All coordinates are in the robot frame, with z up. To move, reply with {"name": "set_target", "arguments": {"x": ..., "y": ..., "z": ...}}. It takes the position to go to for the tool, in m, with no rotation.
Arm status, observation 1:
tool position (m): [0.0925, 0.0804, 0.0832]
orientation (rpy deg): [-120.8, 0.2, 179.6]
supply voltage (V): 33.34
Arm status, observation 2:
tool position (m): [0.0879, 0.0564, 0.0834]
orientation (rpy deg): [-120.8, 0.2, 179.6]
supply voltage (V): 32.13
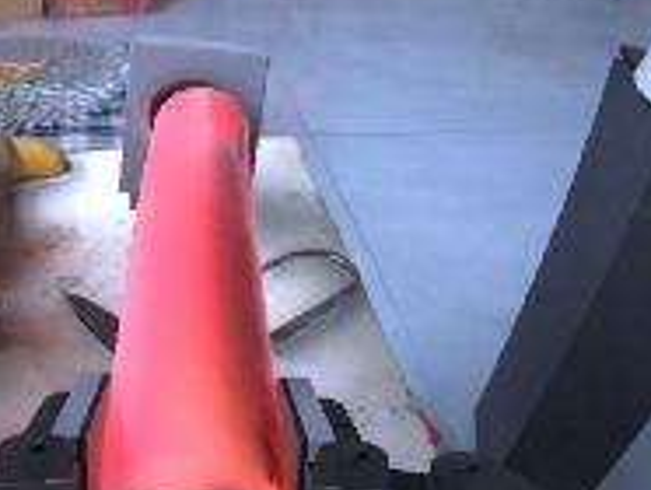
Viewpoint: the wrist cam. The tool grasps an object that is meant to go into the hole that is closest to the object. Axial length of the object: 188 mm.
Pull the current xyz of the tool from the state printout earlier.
[0.0879, 0.0564, 0.0834]
